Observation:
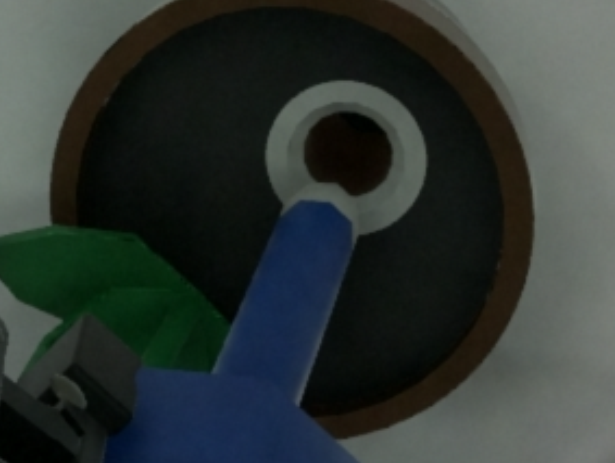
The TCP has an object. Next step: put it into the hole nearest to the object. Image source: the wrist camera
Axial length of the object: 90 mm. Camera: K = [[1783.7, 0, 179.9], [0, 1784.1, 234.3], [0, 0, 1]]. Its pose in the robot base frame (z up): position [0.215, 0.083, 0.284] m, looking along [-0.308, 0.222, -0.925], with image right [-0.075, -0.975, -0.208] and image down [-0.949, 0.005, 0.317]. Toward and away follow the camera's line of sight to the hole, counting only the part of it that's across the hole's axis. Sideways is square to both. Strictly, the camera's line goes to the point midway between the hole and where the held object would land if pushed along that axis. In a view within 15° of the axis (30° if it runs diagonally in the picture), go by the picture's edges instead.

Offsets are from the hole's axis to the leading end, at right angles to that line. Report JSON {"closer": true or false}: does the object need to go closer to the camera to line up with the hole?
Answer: {"closer": true}
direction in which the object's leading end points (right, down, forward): [0.25, -0.48, 0.84]

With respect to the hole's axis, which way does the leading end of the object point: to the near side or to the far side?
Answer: near side

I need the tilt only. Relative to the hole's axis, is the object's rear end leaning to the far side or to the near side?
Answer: far side

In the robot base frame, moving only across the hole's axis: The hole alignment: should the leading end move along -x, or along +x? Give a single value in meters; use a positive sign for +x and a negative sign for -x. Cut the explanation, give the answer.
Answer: +0.0067

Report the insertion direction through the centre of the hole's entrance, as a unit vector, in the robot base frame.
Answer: [0.00, 0.00, -1.00]

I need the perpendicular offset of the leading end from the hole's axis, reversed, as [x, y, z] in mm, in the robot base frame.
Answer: [6.7, -2.9, 0.0]
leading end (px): (325,209)
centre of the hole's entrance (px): (345,159)
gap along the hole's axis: 0.0013 m

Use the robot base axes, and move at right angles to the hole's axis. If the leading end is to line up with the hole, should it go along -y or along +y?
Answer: -y

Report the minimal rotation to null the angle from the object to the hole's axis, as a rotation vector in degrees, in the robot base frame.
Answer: [3, 10, 0]
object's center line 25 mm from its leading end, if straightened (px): (298,270)
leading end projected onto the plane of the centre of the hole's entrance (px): (326,206)
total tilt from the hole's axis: 10.7 degrees
